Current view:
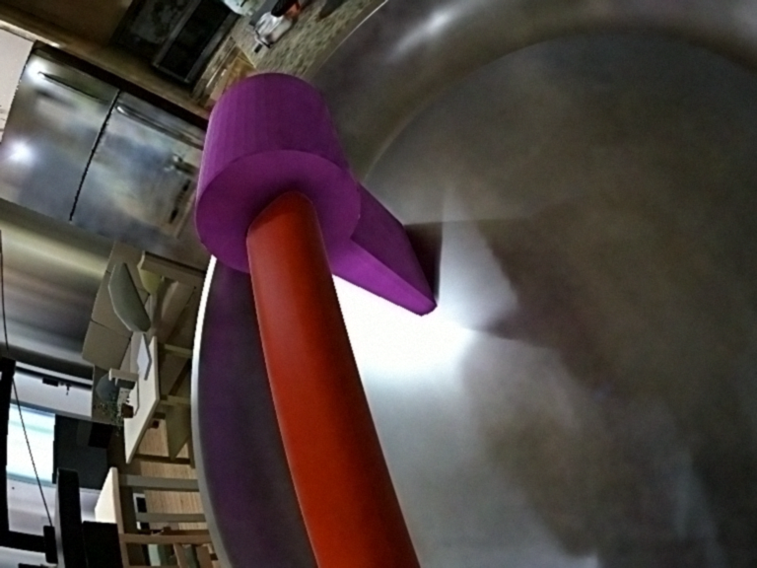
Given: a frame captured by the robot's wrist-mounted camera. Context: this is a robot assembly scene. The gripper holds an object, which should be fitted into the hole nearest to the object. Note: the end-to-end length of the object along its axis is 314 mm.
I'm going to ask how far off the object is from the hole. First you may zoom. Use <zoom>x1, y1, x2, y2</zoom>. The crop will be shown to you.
<zoom>90, 140, 430, 480</zoom>
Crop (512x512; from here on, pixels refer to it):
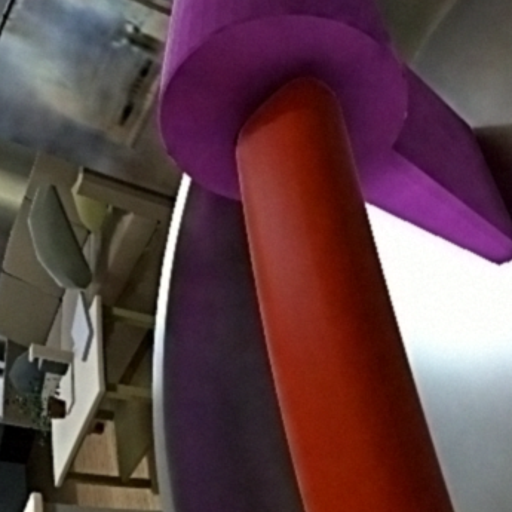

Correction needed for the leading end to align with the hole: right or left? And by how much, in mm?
0 mm

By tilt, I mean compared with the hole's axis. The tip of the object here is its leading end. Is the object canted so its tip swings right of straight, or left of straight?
Left

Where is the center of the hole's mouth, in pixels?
[284, 122]

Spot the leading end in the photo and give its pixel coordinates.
[281, 102]

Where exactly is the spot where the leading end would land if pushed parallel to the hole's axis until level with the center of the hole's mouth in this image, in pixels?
[281, 99]

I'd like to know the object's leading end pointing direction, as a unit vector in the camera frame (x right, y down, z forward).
[-0.30, -0.79, 0.54]

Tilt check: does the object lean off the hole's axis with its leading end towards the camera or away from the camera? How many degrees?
towards, 2°

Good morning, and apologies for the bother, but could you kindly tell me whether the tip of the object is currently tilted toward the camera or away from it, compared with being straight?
Toward

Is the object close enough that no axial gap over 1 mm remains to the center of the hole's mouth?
yes

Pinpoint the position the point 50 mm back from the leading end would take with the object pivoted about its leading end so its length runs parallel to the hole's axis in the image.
[340, 449]

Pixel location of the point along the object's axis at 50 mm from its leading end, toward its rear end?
[359, 448]

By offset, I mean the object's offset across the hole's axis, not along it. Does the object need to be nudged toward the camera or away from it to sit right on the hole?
Away from it

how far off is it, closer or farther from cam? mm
closer, 5 mm

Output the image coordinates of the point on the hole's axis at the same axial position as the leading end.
[285, 125]
